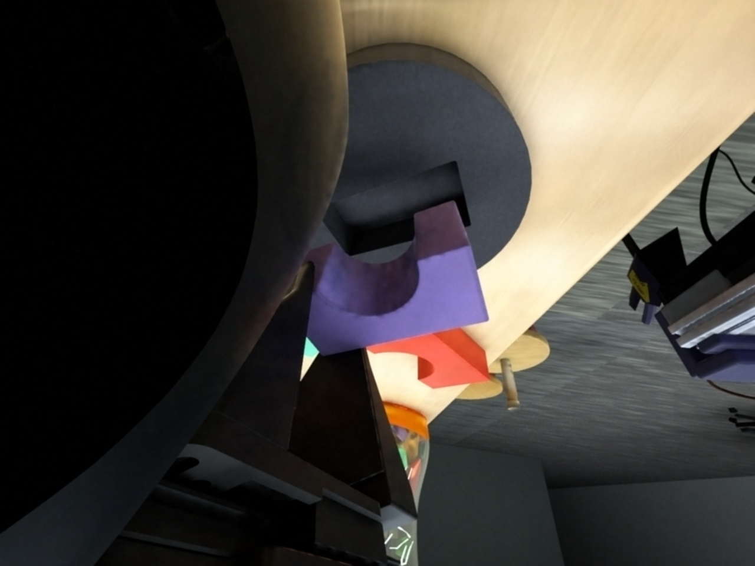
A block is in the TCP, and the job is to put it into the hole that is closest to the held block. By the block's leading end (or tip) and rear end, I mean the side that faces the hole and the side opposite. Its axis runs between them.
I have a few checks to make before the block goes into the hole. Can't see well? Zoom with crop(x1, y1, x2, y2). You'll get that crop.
crop(240, 40, 560, 360)
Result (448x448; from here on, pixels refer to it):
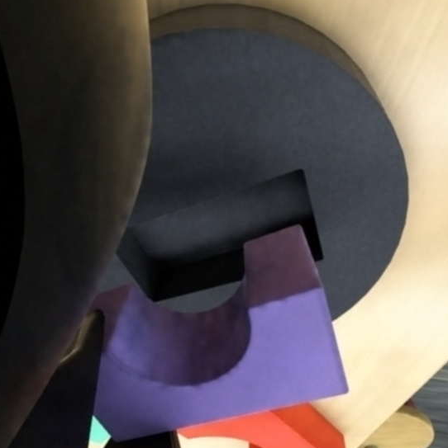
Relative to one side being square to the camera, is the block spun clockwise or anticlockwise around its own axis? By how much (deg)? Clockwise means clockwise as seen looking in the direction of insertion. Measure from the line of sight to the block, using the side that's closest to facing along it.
26.5° anticlockwise
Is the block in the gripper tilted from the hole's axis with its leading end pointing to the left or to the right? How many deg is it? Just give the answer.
0.0°
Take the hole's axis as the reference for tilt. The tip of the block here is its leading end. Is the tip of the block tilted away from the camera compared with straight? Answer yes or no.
yes
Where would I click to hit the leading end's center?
(205, 306)
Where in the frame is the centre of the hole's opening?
(213, 247)
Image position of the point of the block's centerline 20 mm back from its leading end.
(202, 341)
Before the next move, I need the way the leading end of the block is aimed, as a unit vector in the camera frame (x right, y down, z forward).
[0.08, -0.62, 0.78]
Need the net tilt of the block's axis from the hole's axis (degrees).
13.3
